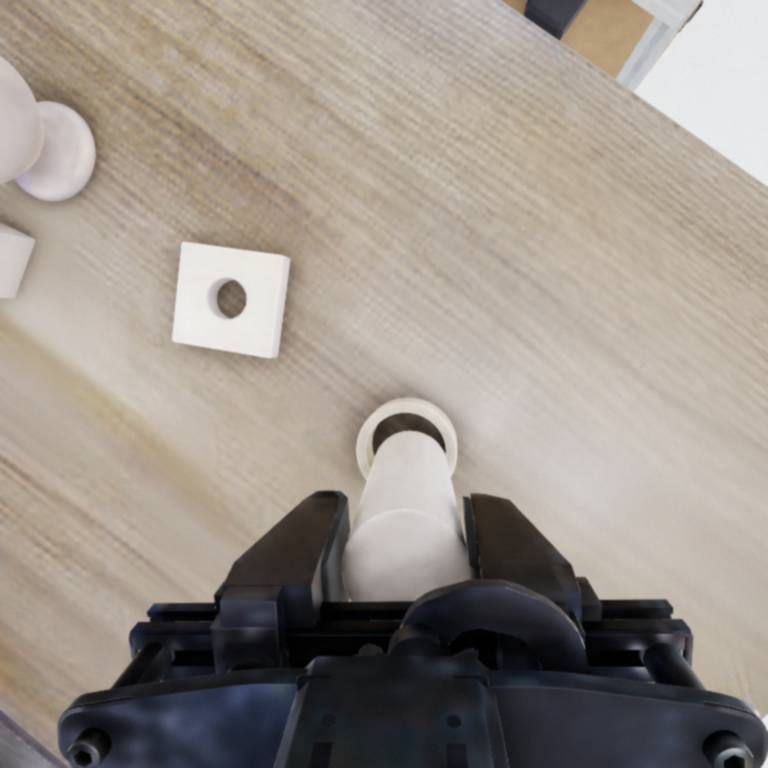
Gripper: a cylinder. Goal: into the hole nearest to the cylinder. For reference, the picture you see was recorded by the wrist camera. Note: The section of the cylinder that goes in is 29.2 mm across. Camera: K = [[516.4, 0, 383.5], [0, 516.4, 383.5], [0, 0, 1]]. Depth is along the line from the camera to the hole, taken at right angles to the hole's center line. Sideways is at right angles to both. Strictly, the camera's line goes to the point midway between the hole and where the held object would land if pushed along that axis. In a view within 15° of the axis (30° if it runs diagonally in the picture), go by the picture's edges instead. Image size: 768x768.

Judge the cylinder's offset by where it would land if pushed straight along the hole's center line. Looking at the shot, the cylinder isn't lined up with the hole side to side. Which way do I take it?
Left
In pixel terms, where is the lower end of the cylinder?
(410, 466)
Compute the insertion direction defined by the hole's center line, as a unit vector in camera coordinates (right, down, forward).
[0.14, -0.10, 0.98]
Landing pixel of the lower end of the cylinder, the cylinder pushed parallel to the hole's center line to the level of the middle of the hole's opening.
(411, 464)
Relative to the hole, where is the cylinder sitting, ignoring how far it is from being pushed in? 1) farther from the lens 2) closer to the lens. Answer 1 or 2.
1
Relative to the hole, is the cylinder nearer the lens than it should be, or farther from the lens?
Farther
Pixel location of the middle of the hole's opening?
(405, 452)
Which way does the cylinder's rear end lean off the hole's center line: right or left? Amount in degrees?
Right, 4°
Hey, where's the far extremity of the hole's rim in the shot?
(391, 489)
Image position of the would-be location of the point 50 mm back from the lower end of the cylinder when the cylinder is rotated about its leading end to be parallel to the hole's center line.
(395, 510)
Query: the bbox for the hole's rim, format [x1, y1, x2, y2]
[365, 412, 446, 492]
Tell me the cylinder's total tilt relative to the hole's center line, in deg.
4°
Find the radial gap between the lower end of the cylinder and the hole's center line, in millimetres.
5.3 mm
